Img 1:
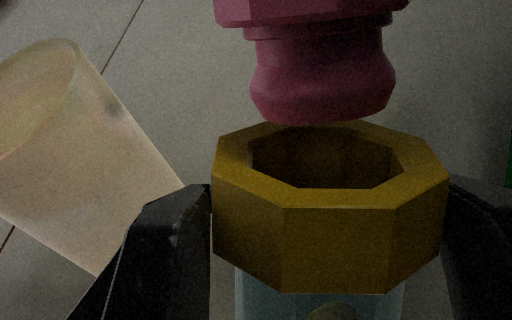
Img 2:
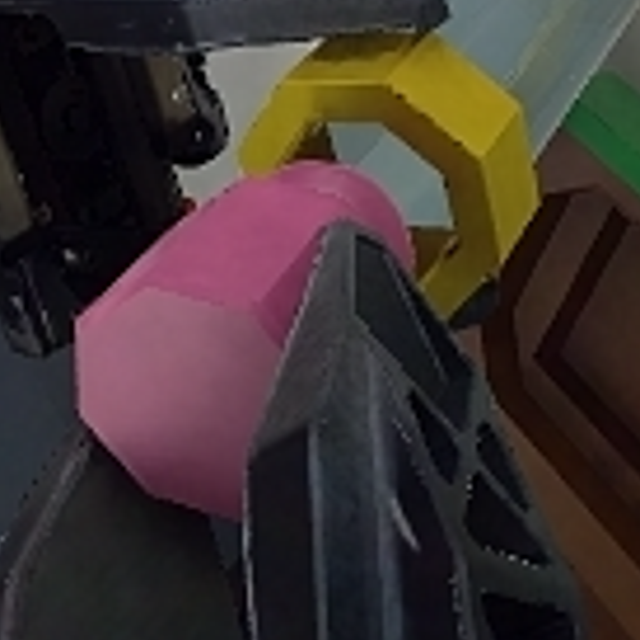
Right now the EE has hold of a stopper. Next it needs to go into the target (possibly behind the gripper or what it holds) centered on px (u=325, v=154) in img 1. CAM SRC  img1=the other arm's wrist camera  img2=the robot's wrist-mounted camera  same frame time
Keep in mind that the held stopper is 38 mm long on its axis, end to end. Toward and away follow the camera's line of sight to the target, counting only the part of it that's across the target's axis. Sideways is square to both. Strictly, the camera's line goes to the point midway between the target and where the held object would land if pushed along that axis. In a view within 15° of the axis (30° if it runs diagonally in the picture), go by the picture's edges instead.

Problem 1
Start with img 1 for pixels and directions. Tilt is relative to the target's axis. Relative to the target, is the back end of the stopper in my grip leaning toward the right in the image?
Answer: No

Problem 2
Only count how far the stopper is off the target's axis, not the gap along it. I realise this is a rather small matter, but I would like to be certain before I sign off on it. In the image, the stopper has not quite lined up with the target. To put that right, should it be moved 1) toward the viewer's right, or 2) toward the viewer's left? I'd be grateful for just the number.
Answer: 1

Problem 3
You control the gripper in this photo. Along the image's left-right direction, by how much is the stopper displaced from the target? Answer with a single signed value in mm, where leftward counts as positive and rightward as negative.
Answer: +1 mm

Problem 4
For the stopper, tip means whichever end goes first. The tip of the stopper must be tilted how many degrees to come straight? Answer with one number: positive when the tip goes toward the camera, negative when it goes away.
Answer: -7.7°
